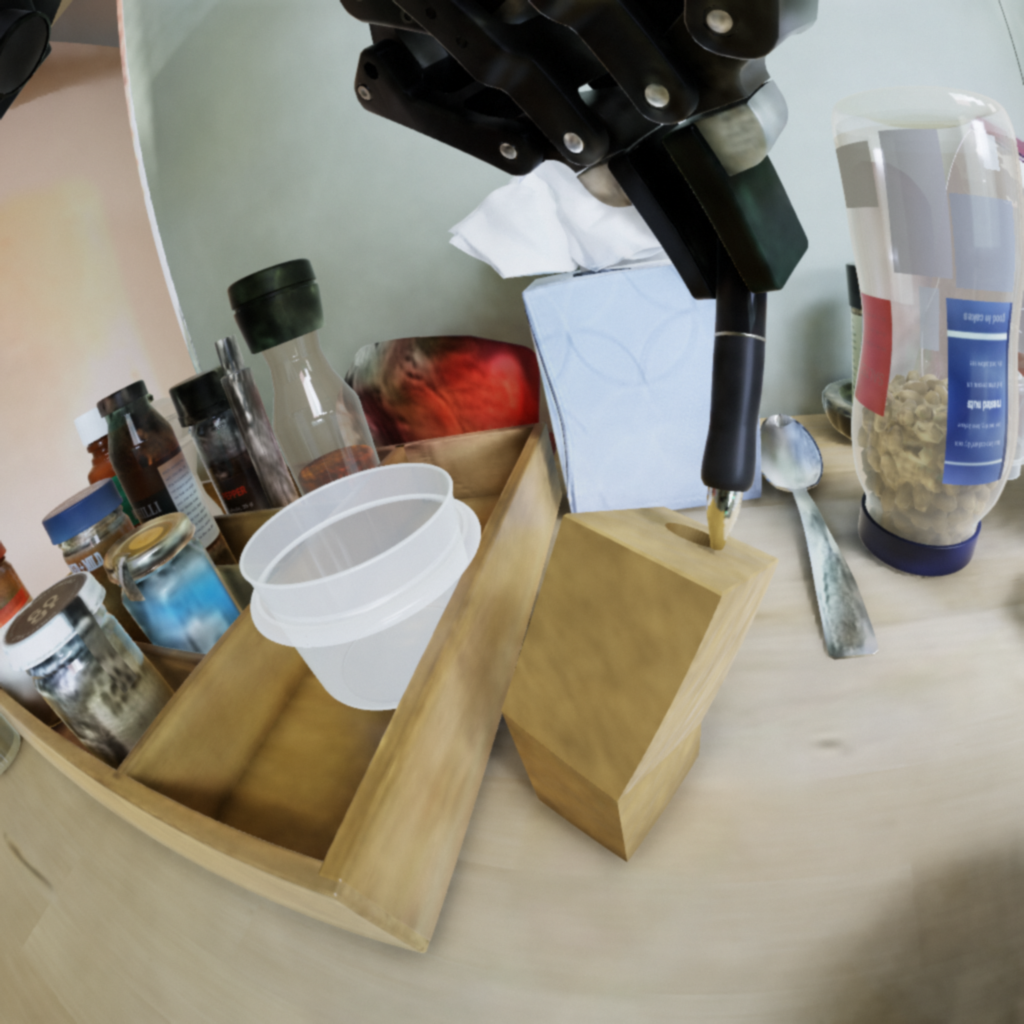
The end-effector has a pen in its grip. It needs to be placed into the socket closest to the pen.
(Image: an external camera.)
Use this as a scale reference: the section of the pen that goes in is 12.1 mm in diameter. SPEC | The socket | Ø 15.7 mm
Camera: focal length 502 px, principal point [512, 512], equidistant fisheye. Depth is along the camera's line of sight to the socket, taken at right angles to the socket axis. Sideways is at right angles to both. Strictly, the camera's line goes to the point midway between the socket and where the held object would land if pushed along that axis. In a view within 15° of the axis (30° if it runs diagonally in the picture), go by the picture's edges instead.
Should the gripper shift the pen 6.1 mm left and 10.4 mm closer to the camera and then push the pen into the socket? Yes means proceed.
No. That move goes the wrong way. Tilt the pen's tail end 12° right, pivoting on its leading end. Shift the pen 6.1 mm left and 10.4 mm farther from the camera. Then slide it straight in.
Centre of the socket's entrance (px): [694, 535]
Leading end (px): [716, 548]
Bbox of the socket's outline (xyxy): [665, 522, 724, 548]
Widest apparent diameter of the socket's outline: 63 px
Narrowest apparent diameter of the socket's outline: 14 px
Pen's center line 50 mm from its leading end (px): [740, 322]
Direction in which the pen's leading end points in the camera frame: [-0.06, 0.97, 0.22]
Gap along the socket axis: 1.2 mm
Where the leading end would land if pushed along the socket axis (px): [714, 553]
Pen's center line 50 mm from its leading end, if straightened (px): [785, 333]
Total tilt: 12°
